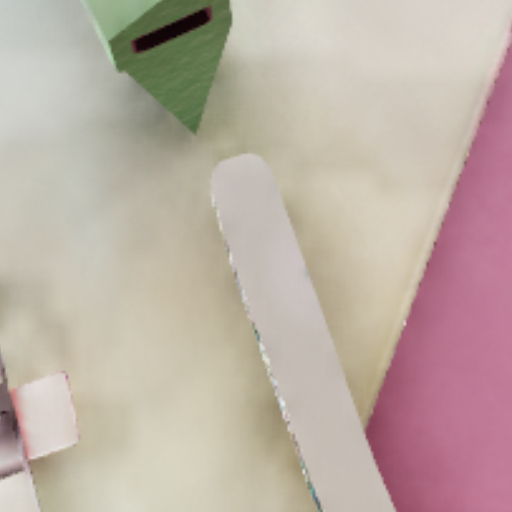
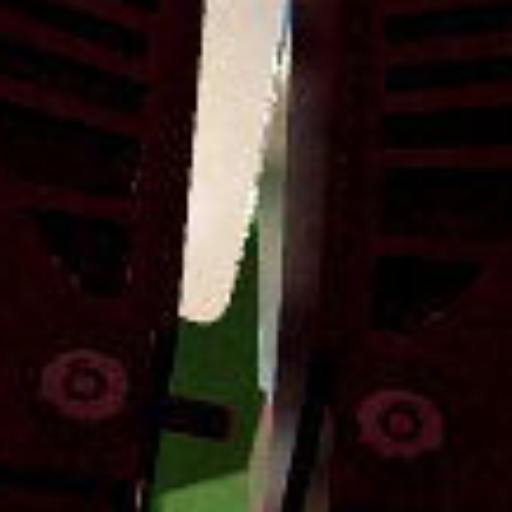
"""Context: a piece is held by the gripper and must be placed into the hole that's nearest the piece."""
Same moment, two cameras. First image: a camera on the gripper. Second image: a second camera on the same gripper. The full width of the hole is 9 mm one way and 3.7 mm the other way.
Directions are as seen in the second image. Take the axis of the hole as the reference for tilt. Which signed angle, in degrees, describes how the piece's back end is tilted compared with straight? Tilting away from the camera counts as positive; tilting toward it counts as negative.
+4°

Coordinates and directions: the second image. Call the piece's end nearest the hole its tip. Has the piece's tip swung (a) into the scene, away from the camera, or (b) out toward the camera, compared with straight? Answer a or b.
b

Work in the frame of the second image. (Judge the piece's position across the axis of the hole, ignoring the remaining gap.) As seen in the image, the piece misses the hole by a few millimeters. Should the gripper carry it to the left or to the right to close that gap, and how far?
To the left, 1 mm

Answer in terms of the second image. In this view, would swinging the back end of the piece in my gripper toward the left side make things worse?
No

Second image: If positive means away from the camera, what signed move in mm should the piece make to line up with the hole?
-2 mm

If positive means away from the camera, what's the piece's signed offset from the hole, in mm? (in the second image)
+2 mm

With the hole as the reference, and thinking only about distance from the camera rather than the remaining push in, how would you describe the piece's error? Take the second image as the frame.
Further from the camera than the target
